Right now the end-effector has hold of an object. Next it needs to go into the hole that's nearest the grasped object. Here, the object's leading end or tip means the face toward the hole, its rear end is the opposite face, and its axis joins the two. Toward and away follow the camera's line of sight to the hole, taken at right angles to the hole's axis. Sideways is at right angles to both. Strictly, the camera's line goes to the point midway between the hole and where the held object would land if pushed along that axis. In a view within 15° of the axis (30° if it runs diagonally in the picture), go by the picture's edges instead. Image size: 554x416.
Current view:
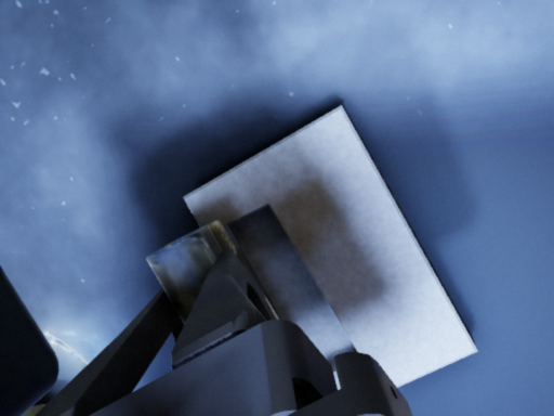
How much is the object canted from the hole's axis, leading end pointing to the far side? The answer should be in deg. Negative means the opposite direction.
+3
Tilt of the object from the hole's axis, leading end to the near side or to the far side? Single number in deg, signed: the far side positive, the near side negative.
+3
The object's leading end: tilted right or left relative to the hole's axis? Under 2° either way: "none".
none
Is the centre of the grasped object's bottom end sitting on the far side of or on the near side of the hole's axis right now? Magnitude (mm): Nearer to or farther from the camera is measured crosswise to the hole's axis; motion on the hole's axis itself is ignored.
12.0 mm to the far side
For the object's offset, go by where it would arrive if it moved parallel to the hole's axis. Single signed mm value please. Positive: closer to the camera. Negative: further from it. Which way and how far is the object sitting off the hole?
-12.0
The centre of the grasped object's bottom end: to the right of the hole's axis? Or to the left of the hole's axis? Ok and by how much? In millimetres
12.6 mm left
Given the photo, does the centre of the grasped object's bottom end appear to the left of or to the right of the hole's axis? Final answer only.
left
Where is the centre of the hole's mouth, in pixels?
(290, 293)
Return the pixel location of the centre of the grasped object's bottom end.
(242, 306)
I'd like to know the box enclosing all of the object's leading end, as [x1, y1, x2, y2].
[174, 214, 310, 394]
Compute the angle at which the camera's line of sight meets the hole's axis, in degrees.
20
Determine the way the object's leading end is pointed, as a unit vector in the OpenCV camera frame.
[0.14, -0.13, 0.98]
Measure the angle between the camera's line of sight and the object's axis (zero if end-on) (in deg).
20
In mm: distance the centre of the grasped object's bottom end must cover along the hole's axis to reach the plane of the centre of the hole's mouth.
2.6 mm
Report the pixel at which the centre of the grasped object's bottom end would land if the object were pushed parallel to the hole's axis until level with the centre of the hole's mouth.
(243, 303)
